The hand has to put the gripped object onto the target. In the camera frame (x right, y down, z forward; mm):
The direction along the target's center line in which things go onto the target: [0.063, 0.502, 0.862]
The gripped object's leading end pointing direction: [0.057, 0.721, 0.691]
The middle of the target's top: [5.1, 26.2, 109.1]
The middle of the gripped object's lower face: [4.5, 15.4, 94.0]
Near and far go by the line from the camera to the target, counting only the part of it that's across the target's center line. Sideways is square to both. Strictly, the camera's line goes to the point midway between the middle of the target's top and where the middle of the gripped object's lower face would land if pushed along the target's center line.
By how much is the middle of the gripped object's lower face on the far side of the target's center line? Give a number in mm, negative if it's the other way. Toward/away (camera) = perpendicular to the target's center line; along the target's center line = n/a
2
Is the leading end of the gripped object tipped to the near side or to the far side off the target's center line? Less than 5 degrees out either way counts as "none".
Near side
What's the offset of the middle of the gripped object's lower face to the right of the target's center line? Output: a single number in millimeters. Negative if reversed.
1
